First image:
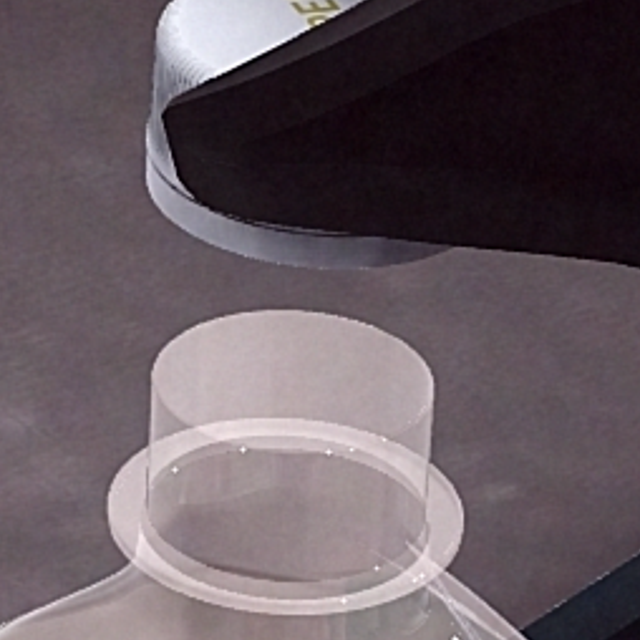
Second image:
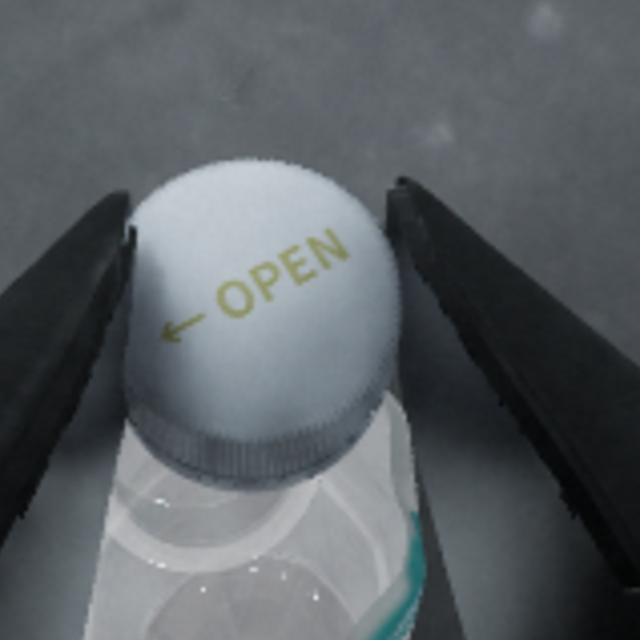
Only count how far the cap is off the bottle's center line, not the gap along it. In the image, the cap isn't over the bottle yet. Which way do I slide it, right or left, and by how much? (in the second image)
Left, 7 mm

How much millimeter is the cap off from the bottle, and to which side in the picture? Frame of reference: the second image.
7 mm to the right

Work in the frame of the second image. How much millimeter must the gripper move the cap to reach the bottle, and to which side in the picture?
7 mm to the left

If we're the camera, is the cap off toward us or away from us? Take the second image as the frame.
toward us

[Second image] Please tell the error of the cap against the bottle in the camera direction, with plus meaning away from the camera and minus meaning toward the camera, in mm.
-2 mm

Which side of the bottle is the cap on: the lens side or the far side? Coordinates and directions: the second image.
the lens side

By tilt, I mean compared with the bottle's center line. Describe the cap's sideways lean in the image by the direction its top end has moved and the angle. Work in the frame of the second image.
Right, 3°

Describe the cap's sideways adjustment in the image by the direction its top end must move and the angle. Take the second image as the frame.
Left, 3°
